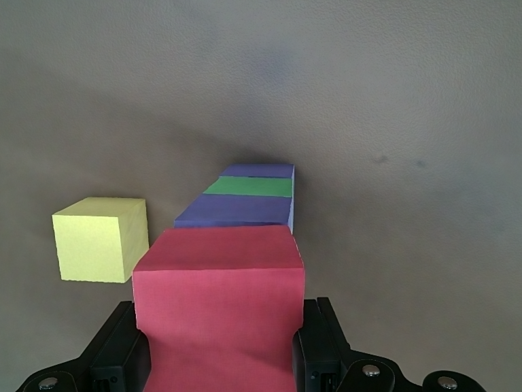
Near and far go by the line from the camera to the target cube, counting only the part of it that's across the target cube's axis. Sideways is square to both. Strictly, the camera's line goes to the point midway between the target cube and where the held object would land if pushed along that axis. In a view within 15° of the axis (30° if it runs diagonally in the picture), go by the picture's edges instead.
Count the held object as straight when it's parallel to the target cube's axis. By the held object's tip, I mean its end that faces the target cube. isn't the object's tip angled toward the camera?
no
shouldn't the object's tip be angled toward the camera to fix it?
yes
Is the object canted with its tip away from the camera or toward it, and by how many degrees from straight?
Tip away from the camera, 6°
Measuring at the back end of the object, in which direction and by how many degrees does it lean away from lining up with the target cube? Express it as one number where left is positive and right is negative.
-6°
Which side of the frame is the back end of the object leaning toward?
Right
